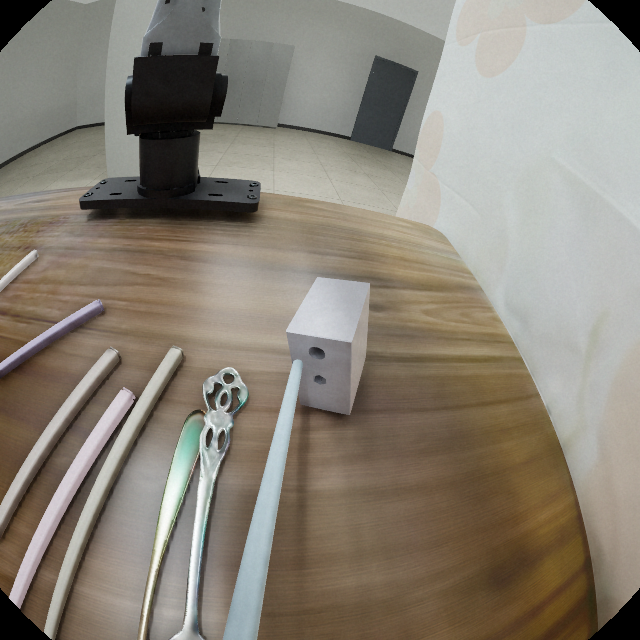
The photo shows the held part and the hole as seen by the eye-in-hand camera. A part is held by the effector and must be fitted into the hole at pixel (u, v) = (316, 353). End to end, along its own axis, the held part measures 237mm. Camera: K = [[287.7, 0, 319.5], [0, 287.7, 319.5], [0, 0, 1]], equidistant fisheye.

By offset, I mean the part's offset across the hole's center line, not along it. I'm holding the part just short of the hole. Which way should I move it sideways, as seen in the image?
Right.
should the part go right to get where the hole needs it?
yes
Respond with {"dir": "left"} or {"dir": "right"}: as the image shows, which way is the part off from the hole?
{"dir": "left"}
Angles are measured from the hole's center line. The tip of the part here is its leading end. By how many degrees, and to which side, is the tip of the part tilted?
8° to the left
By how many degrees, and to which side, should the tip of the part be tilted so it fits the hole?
8° to the right
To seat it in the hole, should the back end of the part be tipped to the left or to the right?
left
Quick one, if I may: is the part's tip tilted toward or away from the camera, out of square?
Away
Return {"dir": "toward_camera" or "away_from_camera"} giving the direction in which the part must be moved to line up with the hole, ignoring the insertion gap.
{"dir": "toward_camera"}
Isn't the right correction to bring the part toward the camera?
Yes
